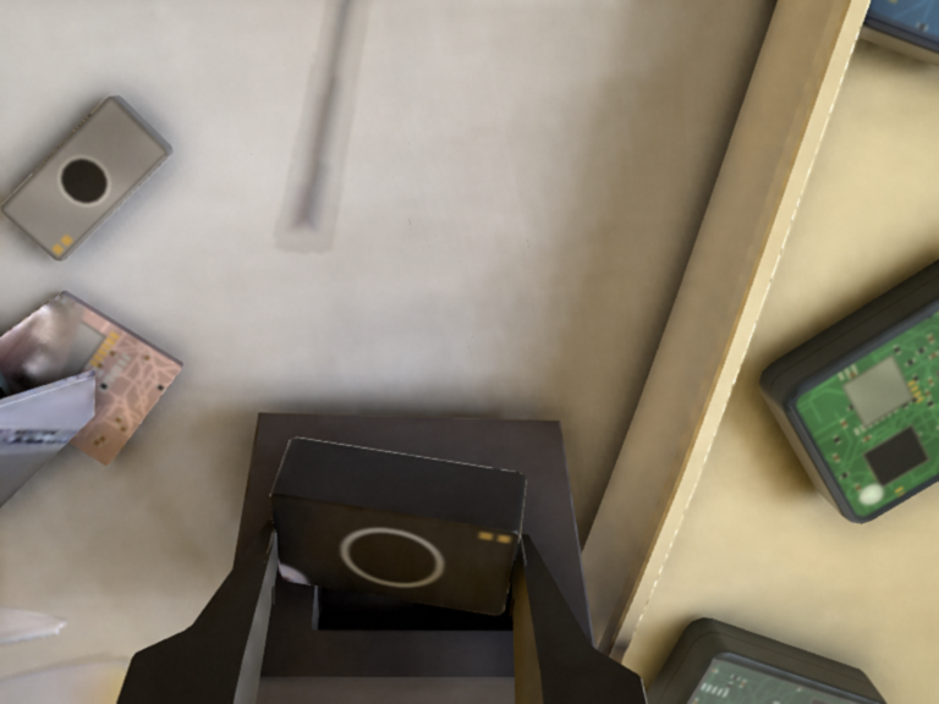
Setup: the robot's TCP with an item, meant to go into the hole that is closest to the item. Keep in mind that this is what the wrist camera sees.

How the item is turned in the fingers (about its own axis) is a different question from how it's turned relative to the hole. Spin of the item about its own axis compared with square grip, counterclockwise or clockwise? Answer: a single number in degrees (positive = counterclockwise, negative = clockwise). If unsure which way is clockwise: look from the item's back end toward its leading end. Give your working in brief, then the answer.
Across its leading end, its midline runs from (288, 552) to (506, 587)
Square in the fingers, that would run from (285, 565) to (506, 574)
So it's rolled about 8° clockwise
Answer: -8
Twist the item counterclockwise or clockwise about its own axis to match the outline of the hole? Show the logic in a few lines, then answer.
Across its leading end, its midline runs from (288, 552) to (506, 587)
Matched to the hole, that would run from (284, 569) to (506, 570)
So it's rolled about 10° clockwise
Answer: Counterclockwise
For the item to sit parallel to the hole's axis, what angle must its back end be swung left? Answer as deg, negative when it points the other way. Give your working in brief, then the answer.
Leading end at (396, 570)
20 mm back along its center line: (400, 497)
If it were straight, that would be at (401, 495)
The difference has a component of 0.6 px left
At about 6.8 px/mm, that's 0.6 / 6.8 = 0.1 mm
Its back end leans asin(0.1 / 20) = 0° that way
Answer: 0
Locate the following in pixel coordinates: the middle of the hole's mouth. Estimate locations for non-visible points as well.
(424, 598)
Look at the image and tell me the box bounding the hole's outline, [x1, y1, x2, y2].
[311, 567, 535, 631]
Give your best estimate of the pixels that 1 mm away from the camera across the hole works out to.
5.3
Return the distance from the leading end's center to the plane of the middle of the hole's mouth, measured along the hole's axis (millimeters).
7.7 mm
